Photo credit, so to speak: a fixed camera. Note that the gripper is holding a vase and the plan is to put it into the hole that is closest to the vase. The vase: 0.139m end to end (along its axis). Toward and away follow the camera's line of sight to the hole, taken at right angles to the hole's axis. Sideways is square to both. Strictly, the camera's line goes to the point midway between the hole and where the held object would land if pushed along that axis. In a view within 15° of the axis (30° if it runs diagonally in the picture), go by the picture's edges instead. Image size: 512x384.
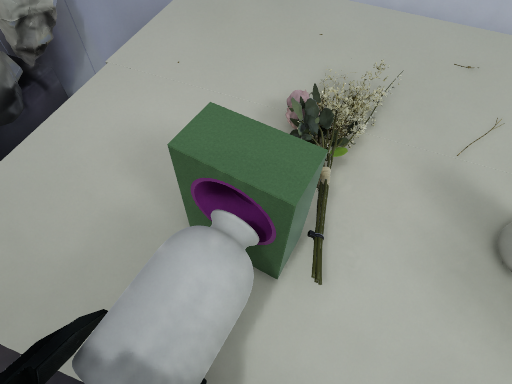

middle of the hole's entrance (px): (231, 213)
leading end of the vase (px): (235, 226)
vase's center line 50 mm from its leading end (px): (200, 278)
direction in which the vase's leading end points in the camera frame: [0.51, -0.74, 0.45]
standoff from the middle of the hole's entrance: 9.2 mm
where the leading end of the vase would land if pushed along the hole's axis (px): (241, 218)
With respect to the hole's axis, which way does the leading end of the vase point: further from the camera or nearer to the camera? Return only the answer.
nearer
